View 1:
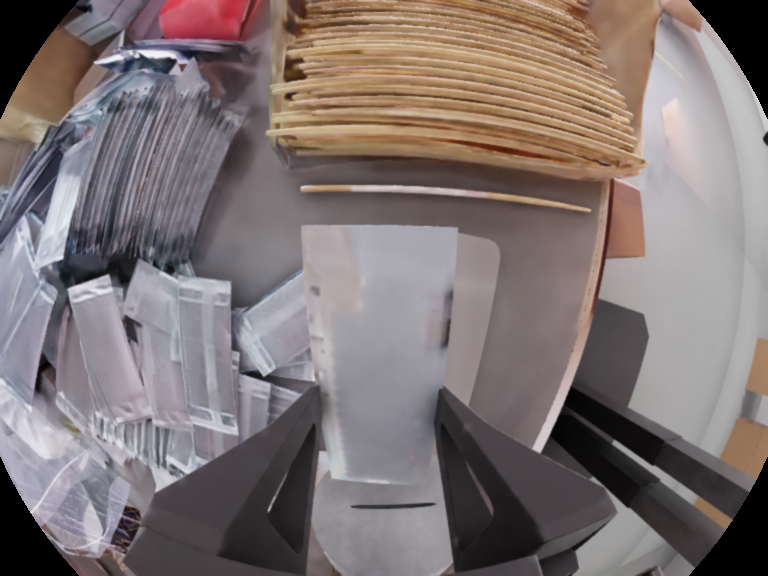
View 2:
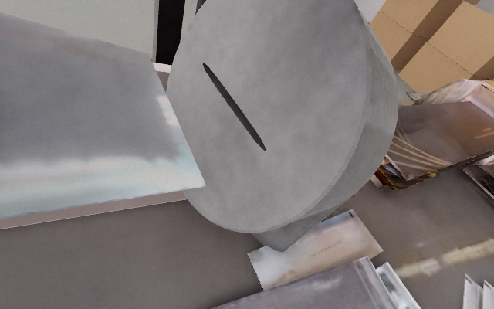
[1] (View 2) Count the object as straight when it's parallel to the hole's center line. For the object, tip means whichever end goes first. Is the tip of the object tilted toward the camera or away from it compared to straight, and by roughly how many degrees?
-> Toward the camera, 2°

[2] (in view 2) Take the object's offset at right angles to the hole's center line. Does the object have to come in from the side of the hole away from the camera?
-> No

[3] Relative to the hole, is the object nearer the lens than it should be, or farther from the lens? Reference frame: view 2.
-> Nearer

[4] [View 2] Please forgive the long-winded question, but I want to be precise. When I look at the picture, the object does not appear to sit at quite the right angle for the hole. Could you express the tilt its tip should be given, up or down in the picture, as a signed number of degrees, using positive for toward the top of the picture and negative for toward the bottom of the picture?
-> -4°

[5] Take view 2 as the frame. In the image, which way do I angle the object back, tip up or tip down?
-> Tip down

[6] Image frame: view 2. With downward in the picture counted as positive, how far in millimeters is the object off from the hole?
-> +6.7 mm

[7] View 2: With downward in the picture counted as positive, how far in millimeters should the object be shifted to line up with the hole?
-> -6.7 mm
